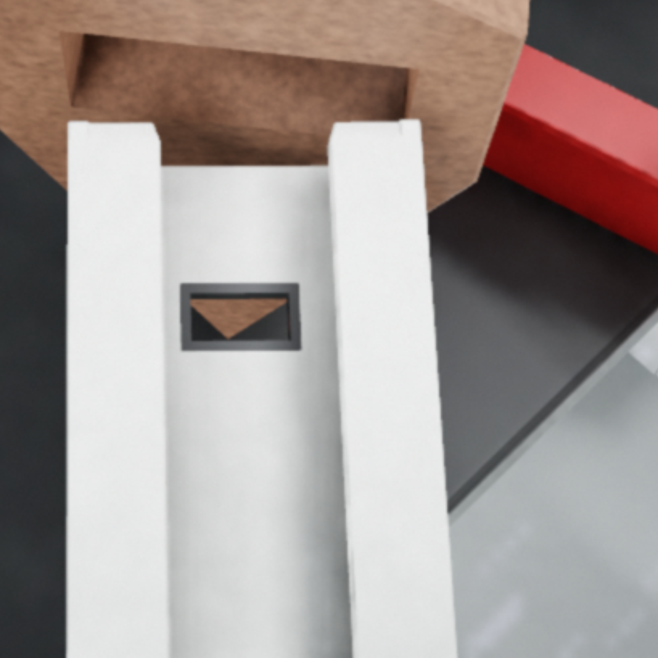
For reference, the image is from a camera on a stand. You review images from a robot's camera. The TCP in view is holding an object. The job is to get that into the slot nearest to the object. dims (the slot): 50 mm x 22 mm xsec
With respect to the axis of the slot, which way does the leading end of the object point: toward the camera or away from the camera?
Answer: toward

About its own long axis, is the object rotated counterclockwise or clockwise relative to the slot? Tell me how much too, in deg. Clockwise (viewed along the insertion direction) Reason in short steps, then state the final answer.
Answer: Across its leading end, its midline runs from (69, 147) to (407, 145)
Matched to the slot, that would run from (69, 151) to (409, 142)
So it's rolled about 3° clockwise
Answer: 3° clockwise

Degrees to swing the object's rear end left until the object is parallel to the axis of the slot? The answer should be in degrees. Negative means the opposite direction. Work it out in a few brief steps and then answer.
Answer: Leading end at (239, 146)
50 mm back along its center line: (250, 498)
If it were straight, that would be at (192, 487)
The difference has a component of 59.6 px right
At about 7.64 px/mm, that's 59.6 / 7.64 = 7.8 mm
Its rear end leans asin(7.8 / 50) = 9° that way, so its leading end points left
Answer: +9

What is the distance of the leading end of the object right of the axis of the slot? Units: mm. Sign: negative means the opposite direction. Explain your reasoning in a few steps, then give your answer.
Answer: Leading end at (239, 146), slot at (236, 89)
Gap along the axis ≈ 9.3 mm
Pushed straight in, it lands at (246, 89)
Its miss has a component of 10.5 px right
Scale that way ≈ 6.96 px/mm
Offset = 10.5 / 6.96 = 1.5 mm
Answer: +1.5
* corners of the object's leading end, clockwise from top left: (67, 119), (420, 118), (396, 171), (71, 173)
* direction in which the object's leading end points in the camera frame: [-0.01, -0.95, 0.30]
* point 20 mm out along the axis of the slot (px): (218, 214)
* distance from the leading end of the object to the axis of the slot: 1.5 mm
